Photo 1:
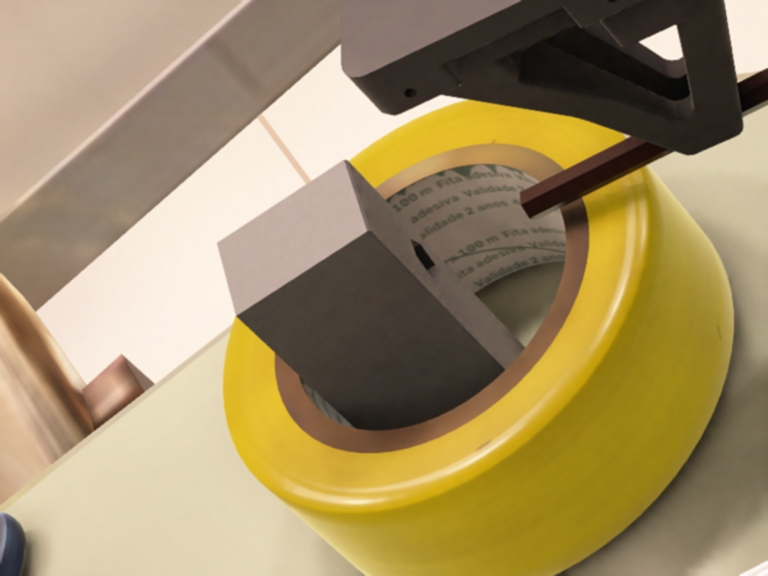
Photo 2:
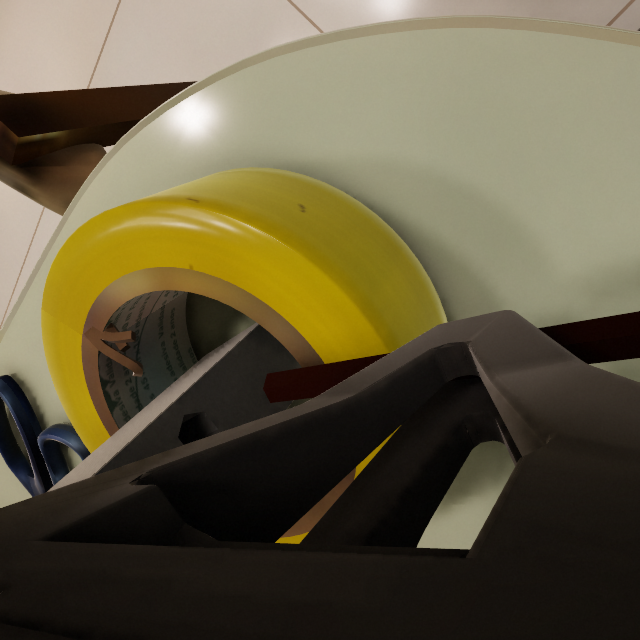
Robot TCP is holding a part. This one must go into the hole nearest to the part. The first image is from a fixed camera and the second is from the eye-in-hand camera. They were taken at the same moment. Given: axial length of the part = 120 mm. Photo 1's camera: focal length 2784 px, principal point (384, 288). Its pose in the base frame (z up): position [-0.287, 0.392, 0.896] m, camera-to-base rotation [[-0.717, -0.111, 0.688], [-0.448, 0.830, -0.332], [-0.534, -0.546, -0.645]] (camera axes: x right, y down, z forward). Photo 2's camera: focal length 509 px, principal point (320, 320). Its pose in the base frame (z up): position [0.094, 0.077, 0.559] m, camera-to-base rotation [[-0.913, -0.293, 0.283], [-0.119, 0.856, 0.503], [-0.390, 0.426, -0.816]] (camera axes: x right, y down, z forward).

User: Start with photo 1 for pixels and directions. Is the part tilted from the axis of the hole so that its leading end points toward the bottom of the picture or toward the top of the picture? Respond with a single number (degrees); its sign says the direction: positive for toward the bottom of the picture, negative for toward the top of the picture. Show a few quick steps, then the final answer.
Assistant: Leading end at (527, 206)
50 mm back along its center line: (713, 113)
If it were straight, that would be at (712, 88)
The difference has a component of 21.5 px toward the bottom of the picture
At about 4.47 px/mm, that's 21.5 / 4.47 = 4.8 mm
Its back end leans asin(4.8 / 50) = 6° that way, so its leading end points toward the top of the picture
=> -6
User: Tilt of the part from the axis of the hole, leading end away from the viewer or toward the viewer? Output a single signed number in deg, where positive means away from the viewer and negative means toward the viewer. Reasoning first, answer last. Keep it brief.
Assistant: If it were straight, the part would be seen about 80° from end-on
It's seen about 67° from end-on
Its back end leans 80 - 67 = 13° toward the viewer, so its leading end points away from the viewer
=> 13
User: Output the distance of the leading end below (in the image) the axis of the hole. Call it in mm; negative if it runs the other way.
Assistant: 2.1
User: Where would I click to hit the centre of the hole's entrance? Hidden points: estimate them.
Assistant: (425, 260)
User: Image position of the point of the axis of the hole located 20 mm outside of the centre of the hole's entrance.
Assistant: (497, 214)
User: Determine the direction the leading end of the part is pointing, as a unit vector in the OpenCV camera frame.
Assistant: [-0.80, 0.40, 0.45]
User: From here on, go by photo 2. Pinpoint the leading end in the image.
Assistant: (273, 387)
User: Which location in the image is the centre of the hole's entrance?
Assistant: (198, 433)
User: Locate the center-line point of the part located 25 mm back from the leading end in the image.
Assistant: (367, 374)
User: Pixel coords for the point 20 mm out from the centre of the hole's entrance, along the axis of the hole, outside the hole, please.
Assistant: (249, 407)
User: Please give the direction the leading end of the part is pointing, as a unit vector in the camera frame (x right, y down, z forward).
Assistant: [-0.80, 0.18, 0.57]
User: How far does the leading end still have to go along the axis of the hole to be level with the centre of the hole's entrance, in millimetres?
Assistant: 26.5 mm
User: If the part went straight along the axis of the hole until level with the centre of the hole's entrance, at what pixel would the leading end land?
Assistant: (205, 423)
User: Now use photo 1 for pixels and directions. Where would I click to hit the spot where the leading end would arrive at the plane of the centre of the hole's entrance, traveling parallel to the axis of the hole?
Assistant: (433, 266)
